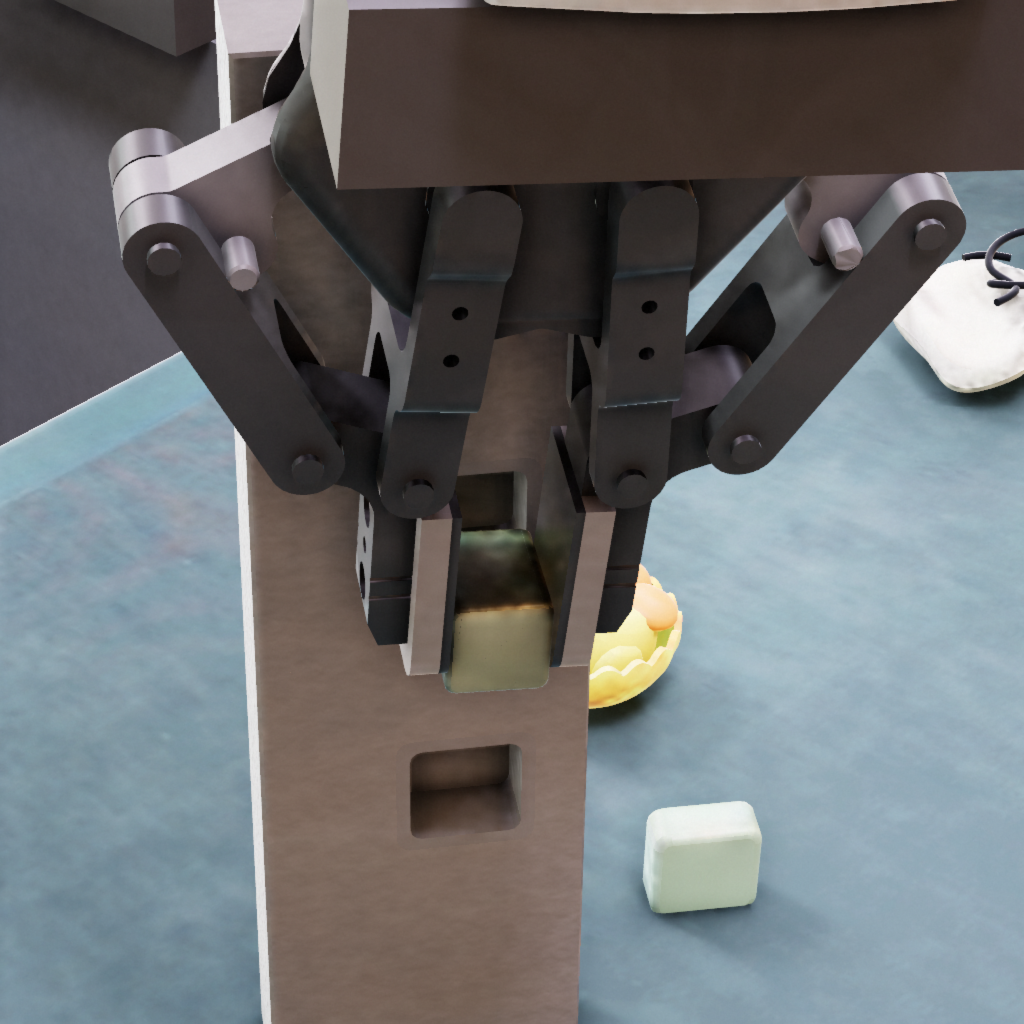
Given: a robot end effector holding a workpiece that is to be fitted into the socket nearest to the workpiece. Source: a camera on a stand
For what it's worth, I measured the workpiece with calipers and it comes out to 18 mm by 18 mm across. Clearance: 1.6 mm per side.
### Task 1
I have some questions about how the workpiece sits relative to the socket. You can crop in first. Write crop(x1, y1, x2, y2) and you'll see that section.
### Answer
crop(370, 400, 650, 680)
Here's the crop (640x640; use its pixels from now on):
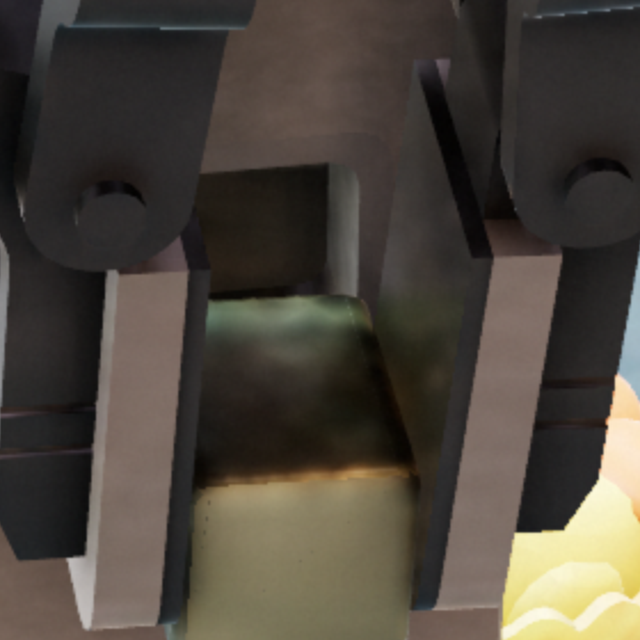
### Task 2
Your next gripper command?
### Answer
Turn the workpiece 3° anticlockwise, as seen from its rear end. Then slide it straight in.
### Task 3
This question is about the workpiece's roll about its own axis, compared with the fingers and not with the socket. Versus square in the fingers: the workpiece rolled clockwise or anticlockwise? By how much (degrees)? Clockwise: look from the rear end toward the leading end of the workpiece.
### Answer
anticlockwise, 1°
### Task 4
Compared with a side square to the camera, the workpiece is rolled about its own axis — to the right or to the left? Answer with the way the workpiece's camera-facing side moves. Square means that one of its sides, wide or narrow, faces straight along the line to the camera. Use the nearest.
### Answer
right
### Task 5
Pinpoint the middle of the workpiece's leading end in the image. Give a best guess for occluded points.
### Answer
[245, 389]
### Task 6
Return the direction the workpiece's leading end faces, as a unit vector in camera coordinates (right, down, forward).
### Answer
[-0.18, -0.58, 0.80]
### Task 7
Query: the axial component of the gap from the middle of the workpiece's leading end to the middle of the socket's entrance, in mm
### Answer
13.2 mm
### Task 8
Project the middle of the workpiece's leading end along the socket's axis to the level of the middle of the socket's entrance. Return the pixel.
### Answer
[218, 289]
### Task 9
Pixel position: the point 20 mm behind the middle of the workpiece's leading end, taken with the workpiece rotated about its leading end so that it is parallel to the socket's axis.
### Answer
[287, 548]
